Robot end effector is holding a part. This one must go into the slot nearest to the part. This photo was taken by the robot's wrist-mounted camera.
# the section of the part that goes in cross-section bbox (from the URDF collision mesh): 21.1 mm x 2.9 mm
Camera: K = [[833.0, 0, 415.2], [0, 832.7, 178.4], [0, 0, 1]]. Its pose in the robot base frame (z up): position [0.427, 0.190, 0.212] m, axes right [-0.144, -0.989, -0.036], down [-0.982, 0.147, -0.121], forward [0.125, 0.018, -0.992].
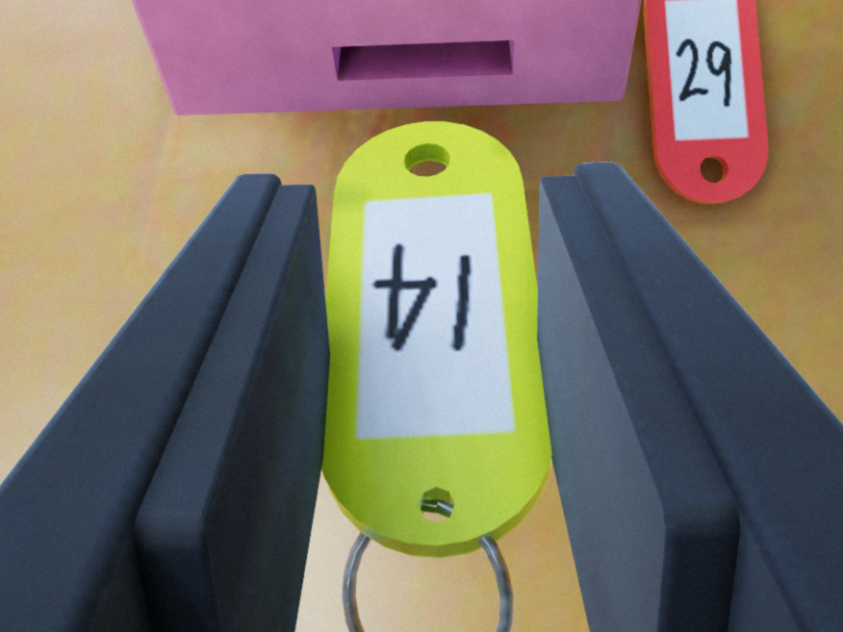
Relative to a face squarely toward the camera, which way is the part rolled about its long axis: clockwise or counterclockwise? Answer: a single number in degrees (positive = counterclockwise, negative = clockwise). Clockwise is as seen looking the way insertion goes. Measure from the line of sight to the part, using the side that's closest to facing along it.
+3.2
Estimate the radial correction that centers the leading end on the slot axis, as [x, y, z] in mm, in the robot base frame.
[-1.0, 0.7, -1.6]
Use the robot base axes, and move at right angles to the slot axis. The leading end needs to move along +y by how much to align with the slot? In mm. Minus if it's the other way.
+0.7
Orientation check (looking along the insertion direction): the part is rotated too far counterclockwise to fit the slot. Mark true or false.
True
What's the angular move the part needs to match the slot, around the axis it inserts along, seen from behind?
1.7 degrees clockwise
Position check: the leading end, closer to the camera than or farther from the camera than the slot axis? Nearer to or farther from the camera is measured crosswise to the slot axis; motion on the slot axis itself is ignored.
Closer
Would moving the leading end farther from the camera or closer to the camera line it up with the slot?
Farther
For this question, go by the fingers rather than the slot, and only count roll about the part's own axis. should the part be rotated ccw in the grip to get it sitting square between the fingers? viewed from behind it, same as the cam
no
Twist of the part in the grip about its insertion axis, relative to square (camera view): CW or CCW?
CCW
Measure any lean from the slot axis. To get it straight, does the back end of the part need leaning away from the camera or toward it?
Away from the camera
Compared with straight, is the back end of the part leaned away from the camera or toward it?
Toward the camera
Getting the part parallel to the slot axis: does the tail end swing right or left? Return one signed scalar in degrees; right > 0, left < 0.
-1.2
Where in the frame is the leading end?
(426, 130)
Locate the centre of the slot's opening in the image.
(423, 60)
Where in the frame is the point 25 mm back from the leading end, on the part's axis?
(431, 300)
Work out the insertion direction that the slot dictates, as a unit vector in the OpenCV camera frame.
[0.01, -0.75, 0.66]
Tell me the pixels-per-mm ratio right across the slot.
7.4
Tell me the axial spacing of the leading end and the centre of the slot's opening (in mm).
15.1
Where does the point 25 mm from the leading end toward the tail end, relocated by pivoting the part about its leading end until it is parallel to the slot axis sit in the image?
(426, 305)
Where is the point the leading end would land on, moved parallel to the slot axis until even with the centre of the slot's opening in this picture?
(427, 49)
